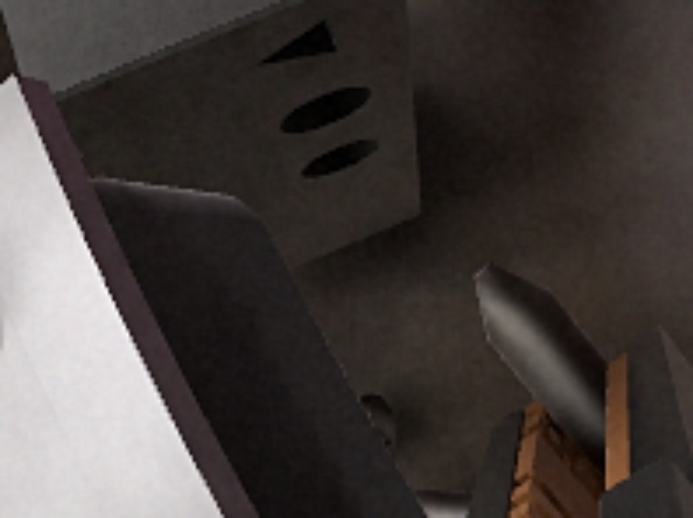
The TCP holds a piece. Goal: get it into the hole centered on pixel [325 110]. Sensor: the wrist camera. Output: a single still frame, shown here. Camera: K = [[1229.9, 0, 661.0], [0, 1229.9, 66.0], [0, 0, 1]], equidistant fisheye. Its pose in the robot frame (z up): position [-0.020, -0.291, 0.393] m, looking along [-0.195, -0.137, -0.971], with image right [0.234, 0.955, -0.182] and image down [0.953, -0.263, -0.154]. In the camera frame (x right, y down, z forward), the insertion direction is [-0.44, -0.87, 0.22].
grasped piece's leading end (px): (483, 270)
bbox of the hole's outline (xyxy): [279, 86, 371, 133]
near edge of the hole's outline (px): (318, 96)
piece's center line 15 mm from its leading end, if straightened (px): (545, 402)
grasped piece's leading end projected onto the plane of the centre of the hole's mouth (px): (416, 120)
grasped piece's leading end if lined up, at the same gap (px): (399, 281)
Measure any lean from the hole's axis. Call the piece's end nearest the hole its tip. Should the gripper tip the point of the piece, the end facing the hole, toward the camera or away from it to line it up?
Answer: Away from it
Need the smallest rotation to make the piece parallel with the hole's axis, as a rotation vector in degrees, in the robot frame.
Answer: [5, -21, -7]
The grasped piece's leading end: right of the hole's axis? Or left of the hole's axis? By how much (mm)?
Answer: right, 7.9 mm
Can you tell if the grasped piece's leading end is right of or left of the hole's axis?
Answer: right
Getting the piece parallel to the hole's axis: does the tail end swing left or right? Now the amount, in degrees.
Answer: left, 14°
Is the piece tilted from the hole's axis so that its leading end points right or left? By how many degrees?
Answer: left, 14°
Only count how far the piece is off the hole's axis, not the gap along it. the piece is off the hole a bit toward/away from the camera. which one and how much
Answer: away, 16.0 mm
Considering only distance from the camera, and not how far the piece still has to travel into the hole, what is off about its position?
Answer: It is too far from the camera
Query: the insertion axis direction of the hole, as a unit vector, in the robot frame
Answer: [-0.98, -0.22, 0.00]
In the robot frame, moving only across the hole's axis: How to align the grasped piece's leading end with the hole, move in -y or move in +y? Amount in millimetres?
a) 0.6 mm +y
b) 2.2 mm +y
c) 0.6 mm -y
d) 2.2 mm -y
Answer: d
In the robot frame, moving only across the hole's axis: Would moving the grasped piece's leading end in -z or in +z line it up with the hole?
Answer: +z
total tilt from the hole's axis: 23°
